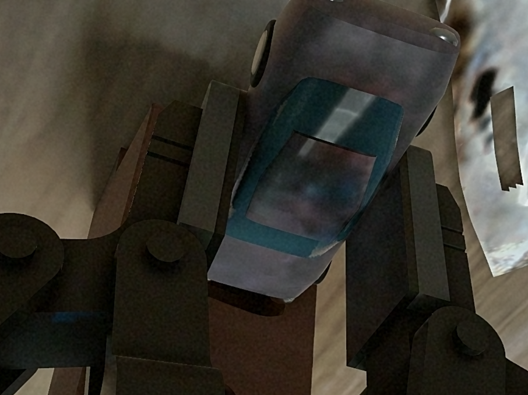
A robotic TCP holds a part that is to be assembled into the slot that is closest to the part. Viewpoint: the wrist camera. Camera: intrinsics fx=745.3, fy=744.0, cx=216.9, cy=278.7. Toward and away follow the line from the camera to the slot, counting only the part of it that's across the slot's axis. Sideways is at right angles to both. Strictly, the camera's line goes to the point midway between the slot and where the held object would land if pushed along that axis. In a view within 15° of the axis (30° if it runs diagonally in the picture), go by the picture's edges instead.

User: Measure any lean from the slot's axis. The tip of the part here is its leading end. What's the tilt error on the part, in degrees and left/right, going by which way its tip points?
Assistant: 9° right

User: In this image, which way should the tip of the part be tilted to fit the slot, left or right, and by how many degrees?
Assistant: Left, 9 degrees

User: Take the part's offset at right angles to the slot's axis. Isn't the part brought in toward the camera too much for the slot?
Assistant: Yes
